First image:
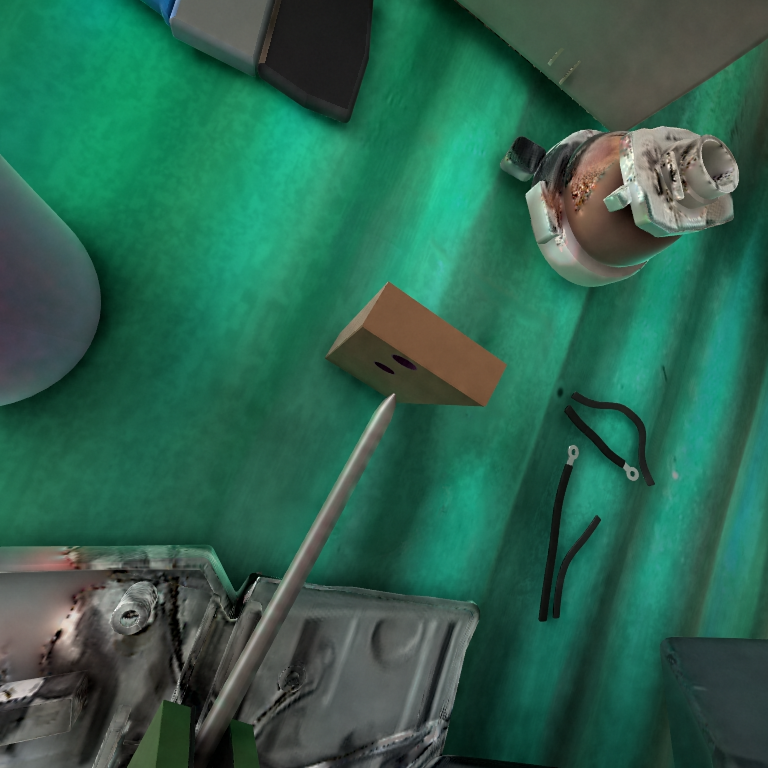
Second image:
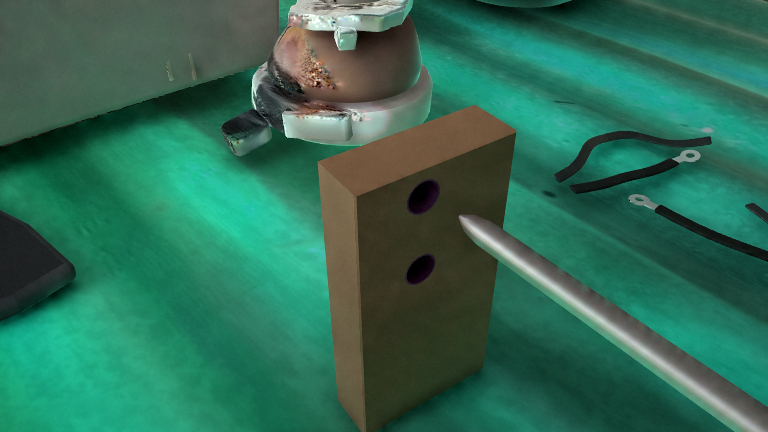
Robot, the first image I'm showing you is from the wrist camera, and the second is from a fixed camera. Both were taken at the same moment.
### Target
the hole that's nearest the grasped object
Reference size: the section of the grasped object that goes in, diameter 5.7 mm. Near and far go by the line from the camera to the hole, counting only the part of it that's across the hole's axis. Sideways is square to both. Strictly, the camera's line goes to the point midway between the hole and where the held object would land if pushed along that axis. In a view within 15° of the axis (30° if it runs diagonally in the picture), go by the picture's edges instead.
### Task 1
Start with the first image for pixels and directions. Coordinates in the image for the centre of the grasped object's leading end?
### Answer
(394,394)
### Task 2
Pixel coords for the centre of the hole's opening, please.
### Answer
(404,362)
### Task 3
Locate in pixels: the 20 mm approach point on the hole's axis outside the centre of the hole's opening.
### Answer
(373,417)
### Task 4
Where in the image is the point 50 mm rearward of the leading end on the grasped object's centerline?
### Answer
(311,547)
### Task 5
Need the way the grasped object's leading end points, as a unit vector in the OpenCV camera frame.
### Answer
[0.47, -0.84, 0.27]
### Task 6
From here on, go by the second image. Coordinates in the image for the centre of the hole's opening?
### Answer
(423,197)
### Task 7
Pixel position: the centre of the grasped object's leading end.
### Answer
(460,216)
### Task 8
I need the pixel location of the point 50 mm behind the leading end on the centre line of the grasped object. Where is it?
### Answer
(652,351)
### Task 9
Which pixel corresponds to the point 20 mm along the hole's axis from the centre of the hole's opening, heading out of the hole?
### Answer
(481,244)
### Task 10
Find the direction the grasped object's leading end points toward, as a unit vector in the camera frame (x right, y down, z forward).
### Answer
[-0.55, -0.44, 0.71]
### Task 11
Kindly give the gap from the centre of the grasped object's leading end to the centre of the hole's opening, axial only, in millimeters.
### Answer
10.4 mm
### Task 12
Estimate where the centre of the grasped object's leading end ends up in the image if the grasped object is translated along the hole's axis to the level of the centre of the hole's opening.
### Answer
(431,193)
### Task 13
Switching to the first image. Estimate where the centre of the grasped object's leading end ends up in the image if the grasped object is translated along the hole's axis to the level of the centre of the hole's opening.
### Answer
(410,366)
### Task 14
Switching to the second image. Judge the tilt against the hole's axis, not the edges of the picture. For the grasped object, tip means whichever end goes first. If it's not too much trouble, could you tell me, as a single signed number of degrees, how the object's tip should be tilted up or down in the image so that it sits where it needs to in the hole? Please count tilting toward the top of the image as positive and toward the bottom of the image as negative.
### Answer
+3°
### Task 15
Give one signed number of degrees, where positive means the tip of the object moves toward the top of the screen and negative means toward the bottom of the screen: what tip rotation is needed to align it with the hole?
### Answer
3
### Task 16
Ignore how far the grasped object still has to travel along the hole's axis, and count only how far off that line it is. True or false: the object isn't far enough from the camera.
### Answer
False
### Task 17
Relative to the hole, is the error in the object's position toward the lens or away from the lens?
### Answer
Away from the lens
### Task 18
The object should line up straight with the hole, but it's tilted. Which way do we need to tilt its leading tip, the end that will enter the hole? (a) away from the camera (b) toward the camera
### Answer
b
